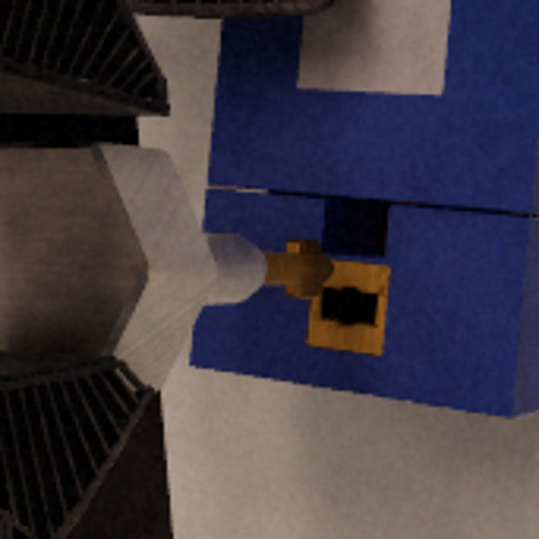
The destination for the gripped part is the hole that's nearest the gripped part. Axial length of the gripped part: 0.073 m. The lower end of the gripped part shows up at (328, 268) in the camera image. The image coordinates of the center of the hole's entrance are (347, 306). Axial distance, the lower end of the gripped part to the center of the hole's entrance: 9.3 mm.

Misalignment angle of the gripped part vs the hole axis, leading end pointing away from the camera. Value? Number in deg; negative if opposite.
-1
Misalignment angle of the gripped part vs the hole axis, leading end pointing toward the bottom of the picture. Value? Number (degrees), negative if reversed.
-1
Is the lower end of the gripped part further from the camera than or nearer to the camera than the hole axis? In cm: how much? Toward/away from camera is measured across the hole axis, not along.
0.16 cm nearer
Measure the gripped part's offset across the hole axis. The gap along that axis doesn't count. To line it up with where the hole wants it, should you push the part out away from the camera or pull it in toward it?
Push out
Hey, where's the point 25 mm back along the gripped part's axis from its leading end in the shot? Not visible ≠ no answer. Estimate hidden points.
(246, 268)
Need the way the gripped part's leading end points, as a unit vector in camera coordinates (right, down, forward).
[0.42, 0.03, 0.91]
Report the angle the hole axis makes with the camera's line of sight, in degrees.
33
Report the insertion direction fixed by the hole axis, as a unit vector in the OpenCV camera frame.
[0.41, 0.04, 0.91]
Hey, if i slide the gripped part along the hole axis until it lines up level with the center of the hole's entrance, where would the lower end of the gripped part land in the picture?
(354, 268)
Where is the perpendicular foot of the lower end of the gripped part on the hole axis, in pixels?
(321, 306)
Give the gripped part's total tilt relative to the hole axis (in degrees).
1
